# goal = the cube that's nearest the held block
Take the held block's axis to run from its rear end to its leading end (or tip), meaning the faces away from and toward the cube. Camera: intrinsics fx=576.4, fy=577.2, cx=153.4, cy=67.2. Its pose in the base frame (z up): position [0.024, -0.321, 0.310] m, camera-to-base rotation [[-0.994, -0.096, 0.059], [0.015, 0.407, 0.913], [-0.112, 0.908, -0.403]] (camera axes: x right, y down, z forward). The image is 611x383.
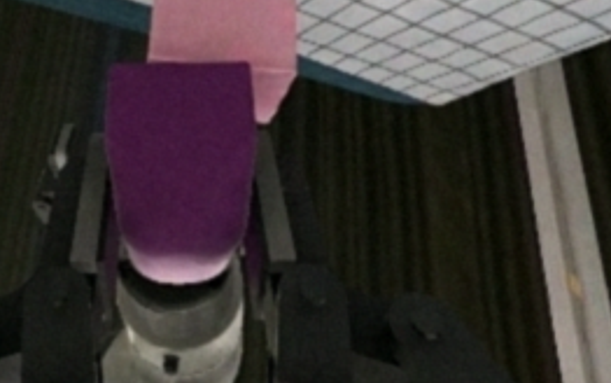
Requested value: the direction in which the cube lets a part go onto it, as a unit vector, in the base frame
[0.00, 0.00, -1.00]

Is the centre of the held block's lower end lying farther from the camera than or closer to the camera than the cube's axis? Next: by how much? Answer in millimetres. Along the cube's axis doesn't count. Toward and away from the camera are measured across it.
Farther, 8.1 mm

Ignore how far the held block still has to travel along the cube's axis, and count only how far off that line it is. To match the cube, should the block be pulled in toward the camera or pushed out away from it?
Pulled in

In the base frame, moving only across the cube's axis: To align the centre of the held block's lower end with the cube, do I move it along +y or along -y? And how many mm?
-y, 8.3 mm

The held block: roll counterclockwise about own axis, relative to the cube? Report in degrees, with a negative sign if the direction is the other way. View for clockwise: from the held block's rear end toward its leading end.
1

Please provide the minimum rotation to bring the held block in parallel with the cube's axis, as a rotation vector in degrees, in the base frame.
[-4, 6, 0]

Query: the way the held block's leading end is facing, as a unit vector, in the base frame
[0.11, 0.08, -0.99]

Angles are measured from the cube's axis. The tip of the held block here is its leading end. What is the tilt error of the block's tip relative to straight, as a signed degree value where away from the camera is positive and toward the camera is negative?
+4°

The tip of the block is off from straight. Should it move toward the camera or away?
toward

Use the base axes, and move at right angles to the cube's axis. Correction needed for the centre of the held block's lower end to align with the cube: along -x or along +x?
-x

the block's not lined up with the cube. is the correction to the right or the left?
to the right

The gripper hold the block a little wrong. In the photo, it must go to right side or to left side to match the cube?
Right side

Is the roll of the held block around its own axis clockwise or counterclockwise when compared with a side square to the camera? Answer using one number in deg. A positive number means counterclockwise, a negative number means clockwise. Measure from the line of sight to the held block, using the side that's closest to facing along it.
-1

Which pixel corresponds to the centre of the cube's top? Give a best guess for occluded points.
(214, 95)

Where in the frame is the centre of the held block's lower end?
(179, 119)

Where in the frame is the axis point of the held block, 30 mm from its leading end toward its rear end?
(182, 236)

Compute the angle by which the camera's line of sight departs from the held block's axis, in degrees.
67°

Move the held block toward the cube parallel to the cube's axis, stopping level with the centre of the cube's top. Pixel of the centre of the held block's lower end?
(181, 104)

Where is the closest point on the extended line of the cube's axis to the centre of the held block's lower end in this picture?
(213, 111)

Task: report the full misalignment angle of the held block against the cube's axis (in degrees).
8°
